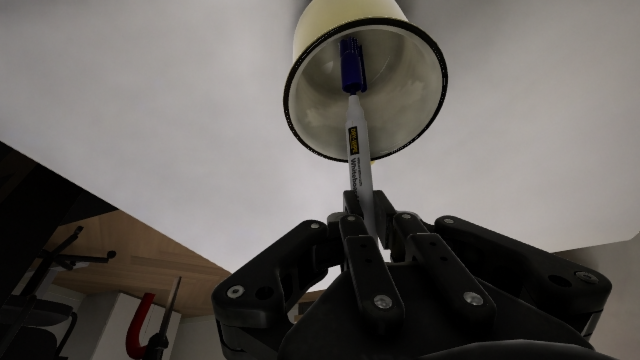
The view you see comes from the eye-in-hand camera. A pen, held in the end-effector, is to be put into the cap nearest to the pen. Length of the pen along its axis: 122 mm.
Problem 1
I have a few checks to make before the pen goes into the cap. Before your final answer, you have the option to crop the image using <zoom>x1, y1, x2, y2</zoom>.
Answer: <zoom>310, 40, 410, 140</zoom>
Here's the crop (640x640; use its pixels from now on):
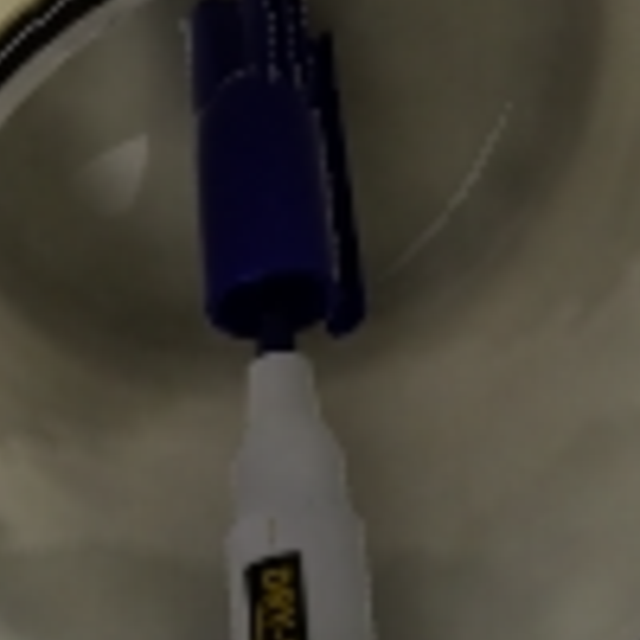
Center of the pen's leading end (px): (273, 312)
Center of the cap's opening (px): (272, 305)
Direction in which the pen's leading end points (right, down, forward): [-0.05, -0.96, 0.26]
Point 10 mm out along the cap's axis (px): (280, 385)
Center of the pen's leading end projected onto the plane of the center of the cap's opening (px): (273, 305)
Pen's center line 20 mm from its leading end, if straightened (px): (289, 472)
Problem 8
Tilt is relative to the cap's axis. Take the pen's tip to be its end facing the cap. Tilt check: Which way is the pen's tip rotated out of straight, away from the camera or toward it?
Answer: The tip is rotated 4° away from the camera.
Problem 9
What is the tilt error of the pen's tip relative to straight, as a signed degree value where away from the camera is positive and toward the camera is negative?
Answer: +4°
